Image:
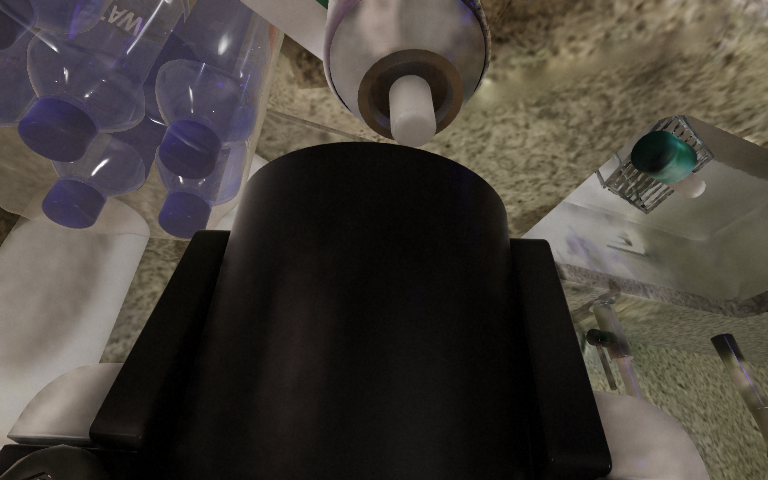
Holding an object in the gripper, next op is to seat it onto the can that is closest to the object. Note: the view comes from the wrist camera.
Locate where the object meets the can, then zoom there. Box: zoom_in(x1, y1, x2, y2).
zoom_in(130, 0, 570, 440)
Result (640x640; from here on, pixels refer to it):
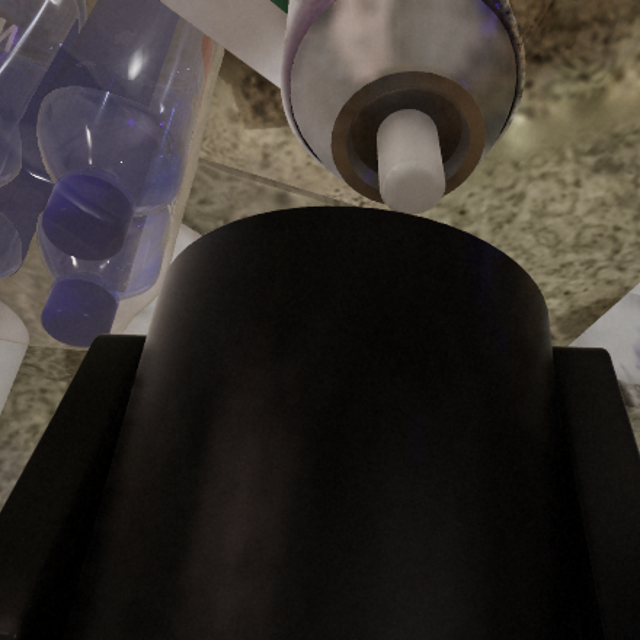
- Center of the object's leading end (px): [354, 335]
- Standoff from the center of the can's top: 36.1 mm
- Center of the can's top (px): [412, 192]

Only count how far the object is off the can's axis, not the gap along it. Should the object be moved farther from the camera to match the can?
Yes

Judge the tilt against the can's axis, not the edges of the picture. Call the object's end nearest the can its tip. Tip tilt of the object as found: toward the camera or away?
As found, the tip is tilted 7° toward the camera.

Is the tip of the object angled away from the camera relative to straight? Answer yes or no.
no
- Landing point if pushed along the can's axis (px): [352, 170]
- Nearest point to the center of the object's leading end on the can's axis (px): [429, 355]
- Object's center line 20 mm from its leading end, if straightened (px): [355, 470]

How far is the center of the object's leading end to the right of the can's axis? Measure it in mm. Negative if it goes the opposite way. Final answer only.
-10.5
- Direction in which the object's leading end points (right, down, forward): [0.06, -0.87, 0.48]

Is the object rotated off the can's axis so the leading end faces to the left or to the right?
Right
